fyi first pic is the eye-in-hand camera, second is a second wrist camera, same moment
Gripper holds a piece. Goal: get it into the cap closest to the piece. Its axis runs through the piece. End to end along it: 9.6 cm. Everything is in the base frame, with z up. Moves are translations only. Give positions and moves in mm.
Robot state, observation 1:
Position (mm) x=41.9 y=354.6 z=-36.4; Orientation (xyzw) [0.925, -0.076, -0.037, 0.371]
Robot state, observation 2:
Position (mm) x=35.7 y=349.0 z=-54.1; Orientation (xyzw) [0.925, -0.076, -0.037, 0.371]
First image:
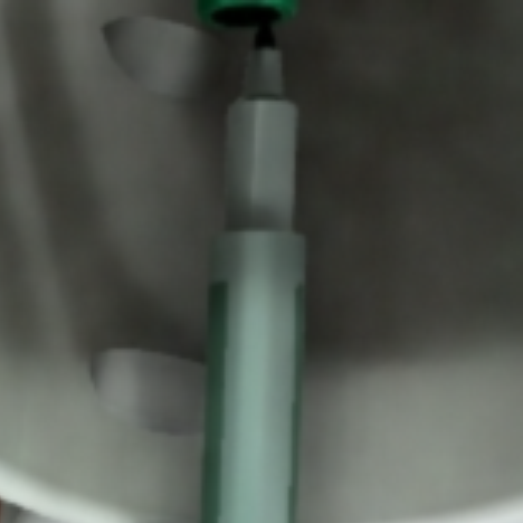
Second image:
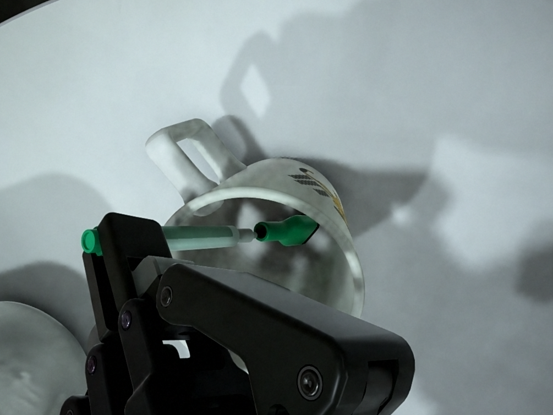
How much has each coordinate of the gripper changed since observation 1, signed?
x=-6.2 y=-5.6 z=-17.7
